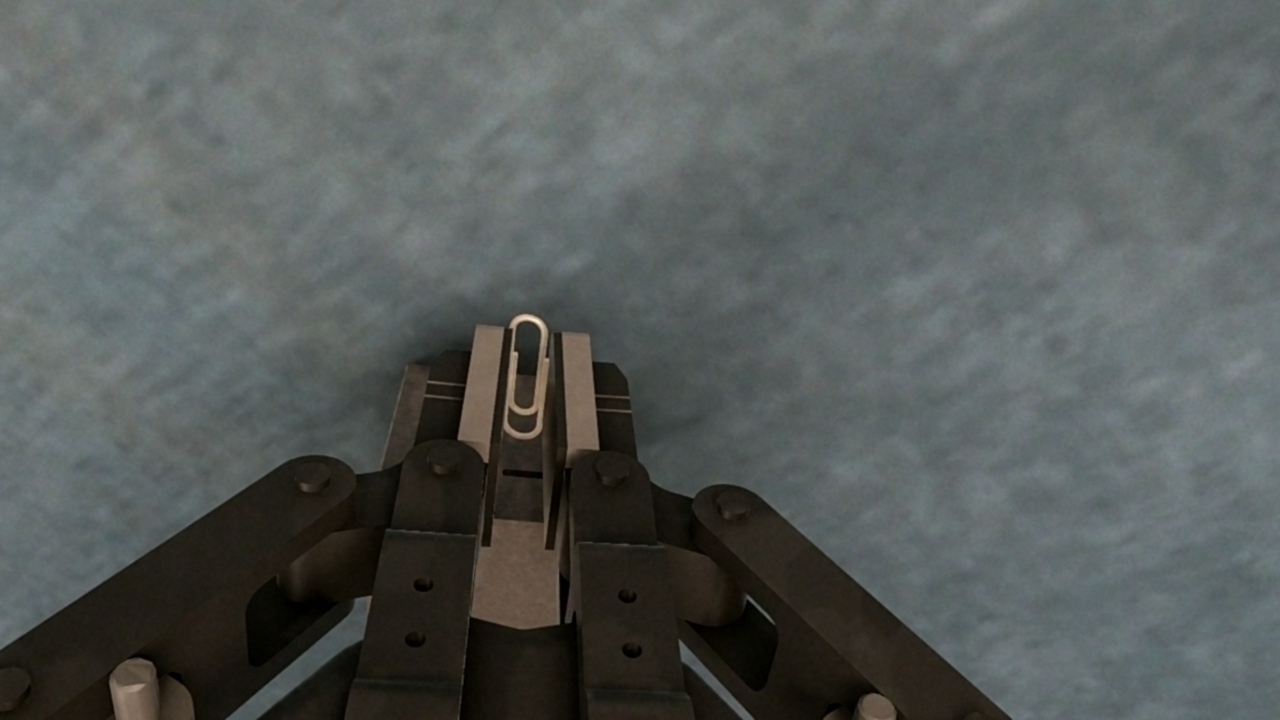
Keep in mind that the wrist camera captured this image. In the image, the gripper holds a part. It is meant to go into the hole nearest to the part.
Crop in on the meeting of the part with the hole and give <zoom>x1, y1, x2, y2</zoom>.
<zoom>380, 280, 630, 530</zoom>
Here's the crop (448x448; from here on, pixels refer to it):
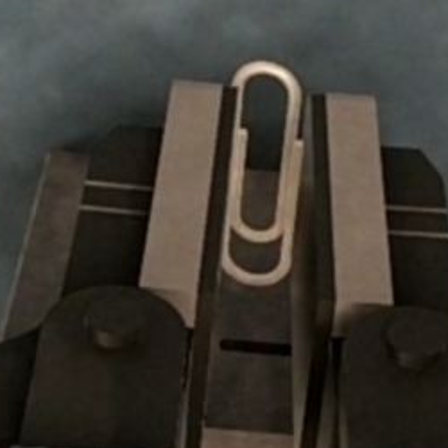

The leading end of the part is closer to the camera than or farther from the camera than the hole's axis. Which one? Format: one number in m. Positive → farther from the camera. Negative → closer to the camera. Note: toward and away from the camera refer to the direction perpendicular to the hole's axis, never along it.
0.0044

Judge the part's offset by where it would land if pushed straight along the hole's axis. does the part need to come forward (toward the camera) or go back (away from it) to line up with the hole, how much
forward, 4.4 mm

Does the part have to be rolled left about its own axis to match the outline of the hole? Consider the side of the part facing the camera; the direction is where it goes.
No

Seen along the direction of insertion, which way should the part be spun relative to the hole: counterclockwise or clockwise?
It should be spun counterclockwise.

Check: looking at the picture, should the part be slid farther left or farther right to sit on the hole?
Farther right

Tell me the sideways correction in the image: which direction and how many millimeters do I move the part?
Right, 1.7 mm

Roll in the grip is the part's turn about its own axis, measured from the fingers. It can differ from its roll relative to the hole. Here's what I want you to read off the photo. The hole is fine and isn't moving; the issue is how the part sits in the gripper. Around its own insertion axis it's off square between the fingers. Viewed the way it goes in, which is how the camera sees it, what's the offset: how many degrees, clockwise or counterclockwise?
12 degrees clockwise

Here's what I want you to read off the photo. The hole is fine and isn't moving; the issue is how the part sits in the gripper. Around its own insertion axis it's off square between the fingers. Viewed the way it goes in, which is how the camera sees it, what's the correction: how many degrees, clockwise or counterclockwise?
12 degrees counterclockwise
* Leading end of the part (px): (251,283)
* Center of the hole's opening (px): (260,347)
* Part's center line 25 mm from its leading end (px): (270,93)
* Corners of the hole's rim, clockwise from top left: (219,338), (302,345), (301,357), (218,350)
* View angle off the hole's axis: 51°
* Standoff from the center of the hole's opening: 0.0054 m
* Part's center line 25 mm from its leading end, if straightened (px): (269,91)
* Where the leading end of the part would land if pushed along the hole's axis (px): (247,321)
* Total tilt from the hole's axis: 1°
